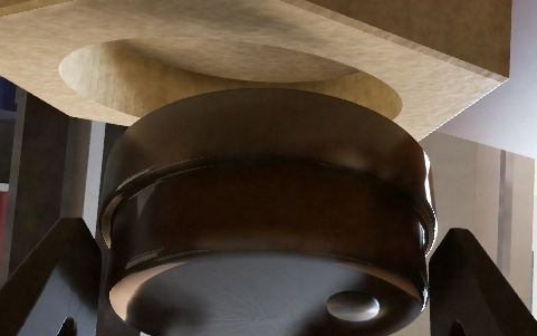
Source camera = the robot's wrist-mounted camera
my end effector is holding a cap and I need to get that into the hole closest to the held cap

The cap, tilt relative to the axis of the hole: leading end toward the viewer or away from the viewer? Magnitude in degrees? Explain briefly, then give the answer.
If it were straight, the cap would be seen about 86° from end-on
It's seen about 59° from end-on
Its tail end leans 86 - 59 = 27° toward the viewer, so its leading end points away from the viewer
So: Away, 27°

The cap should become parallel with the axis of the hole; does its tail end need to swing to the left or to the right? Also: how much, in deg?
Left, 1°

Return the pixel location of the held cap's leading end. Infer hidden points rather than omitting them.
(273, 199)

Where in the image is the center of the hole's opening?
(239, 103)

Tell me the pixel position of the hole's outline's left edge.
(69, 87)

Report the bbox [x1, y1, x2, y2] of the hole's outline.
[60, 36, 402, 137]

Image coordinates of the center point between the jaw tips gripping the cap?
(271, 239)

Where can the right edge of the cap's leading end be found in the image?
(424, 208)

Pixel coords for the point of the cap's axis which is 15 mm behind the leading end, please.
(271, 269)

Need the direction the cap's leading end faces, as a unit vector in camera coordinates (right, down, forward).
[-0.02, -0.86, 0.51]

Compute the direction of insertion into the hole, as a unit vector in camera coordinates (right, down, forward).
[0.06, -1.00, 0.07]

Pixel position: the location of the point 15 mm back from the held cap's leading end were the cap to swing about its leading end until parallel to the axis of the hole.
(267, 275)

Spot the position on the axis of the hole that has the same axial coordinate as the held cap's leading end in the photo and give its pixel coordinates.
(232, 196)

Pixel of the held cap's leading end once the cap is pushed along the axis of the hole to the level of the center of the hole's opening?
(279, 107)
